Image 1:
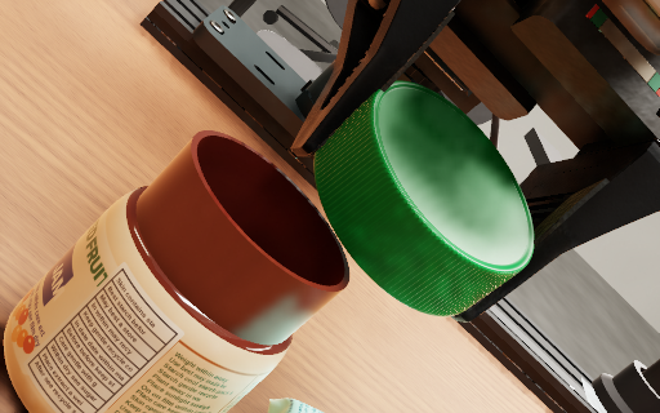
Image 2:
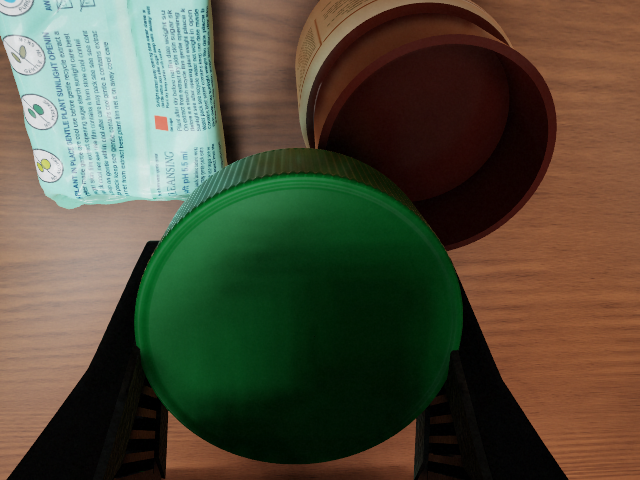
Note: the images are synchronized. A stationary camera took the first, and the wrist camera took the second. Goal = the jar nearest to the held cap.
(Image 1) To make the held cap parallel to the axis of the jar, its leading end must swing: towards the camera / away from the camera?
towards

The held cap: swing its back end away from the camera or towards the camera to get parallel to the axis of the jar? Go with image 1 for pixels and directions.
away

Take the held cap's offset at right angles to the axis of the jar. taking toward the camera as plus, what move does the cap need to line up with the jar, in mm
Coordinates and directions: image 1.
+33.7 mm

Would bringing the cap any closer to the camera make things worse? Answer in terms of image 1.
No

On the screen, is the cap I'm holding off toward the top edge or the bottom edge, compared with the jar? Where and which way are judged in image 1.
bottom

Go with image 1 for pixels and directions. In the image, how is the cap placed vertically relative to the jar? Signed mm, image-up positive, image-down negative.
-26.6 mm

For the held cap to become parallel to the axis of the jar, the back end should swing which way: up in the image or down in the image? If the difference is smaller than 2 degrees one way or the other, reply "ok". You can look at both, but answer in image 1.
up

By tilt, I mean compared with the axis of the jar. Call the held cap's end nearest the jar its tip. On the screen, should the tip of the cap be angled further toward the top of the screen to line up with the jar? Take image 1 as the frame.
No

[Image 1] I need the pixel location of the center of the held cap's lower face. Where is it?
[398, 217]

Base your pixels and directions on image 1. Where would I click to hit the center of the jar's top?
[273, 208]

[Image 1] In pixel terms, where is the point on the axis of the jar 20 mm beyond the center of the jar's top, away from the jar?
[323, 159]

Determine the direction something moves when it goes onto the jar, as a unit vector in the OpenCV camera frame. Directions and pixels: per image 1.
[-0.69, 0.66, 0.30]

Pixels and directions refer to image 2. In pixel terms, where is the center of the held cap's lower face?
[299, 284]

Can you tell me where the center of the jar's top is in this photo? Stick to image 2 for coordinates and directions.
[436, 159]

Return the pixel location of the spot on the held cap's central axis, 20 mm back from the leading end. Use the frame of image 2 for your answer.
[301, 324]

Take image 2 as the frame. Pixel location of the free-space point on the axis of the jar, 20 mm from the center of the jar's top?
[459, 202]

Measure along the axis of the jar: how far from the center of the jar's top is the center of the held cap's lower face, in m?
0.0150 m

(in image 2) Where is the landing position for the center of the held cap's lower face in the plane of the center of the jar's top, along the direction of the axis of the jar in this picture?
[297, 248]

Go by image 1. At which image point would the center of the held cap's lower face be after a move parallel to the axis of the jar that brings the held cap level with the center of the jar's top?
[364, 249]

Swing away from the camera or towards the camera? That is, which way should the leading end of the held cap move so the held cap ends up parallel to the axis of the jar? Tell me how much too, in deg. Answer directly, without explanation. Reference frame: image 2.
towards, 15 degrees

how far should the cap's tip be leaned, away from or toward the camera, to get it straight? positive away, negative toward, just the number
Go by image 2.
-15°
